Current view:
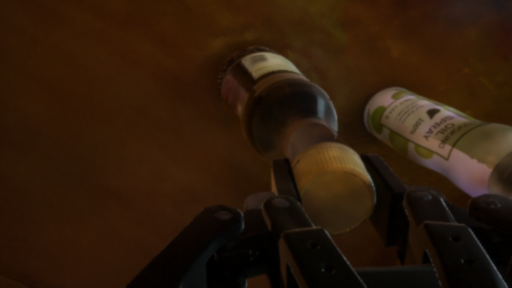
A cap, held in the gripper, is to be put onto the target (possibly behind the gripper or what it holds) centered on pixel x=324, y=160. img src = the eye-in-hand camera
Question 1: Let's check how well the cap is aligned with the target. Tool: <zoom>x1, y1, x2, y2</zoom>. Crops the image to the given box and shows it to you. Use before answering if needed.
<zoom>240, 80, 390, 230</zoom>
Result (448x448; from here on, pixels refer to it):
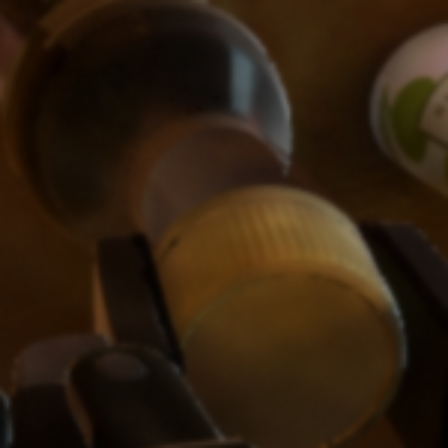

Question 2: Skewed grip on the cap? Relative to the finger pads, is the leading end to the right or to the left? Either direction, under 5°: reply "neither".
neither

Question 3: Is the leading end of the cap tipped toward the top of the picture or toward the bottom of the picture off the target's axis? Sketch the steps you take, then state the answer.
Leading end at [255, 291]
20 mm back along its center line: [284, 372]
If it were straight, that would be at [309, 354]
The difference has a component of 17.7 px toward the bottom of the picture
At about 7.12 px/mm, that's 17.7 / 7.12 = 2.5 mm
Its rear end leans asin(2.5 / 20) = 7° that way, so its leading end points toward the top of the picture
=> up

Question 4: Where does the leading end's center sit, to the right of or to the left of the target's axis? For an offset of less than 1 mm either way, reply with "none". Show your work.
Leading end at [255, 291], target at [252, 239]
Gap along the axis ≈ 14.4 mm
Pushed straight on, it lands at [223, 254]
Its miss has a component of 28.2 px to the left
Scale that way ≈ 6.23 px/mm
Offset = 28.2 / 6.23 = 4.5 mm
=> left

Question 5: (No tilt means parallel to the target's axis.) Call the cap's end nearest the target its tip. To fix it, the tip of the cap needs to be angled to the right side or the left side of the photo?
It needs to be angled to the left side.

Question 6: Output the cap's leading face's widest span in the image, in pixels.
234 px

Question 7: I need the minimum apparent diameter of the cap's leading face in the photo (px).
199 px

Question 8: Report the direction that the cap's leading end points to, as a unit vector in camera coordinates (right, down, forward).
[-0.02, -0.44, 0.90]

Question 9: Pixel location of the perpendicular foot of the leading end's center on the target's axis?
[286, 274]
